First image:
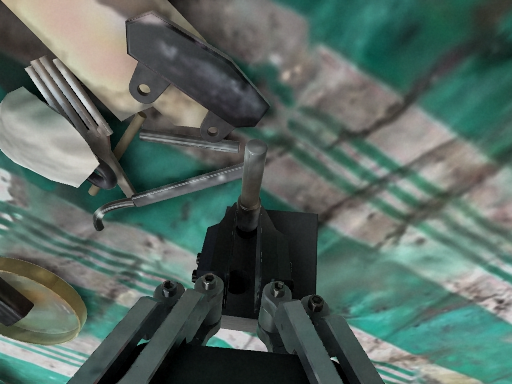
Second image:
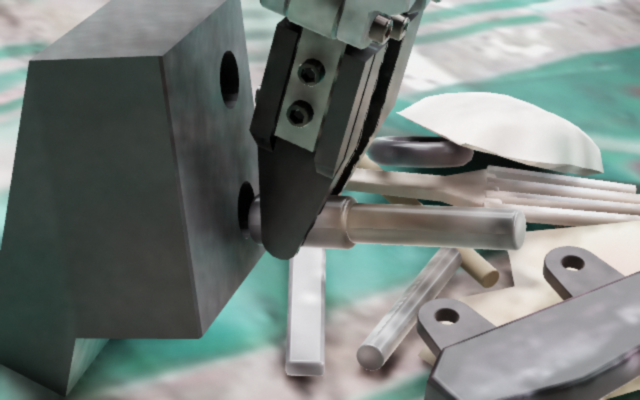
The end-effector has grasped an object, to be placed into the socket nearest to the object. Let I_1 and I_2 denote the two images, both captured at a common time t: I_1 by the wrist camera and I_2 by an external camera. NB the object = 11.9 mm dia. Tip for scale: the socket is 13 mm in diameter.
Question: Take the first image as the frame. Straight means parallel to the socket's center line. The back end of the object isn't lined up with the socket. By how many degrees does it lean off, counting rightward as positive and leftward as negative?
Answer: +7°
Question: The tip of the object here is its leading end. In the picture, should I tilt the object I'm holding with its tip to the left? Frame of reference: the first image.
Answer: No
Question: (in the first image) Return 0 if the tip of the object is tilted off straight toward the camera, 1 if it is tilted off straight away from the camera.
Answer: 1
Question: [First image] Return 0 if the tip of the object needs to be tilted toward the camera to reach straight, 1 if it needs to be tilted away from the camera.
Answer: 0
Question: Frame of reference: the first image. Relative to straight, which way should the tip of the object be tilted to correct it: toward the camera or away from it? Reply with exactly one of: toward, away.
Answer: toward
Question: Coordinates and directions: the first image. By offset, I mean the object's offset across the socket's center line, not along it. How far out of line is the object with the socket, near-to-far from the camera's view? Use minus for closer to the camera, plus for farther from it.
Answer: +2.2 mm
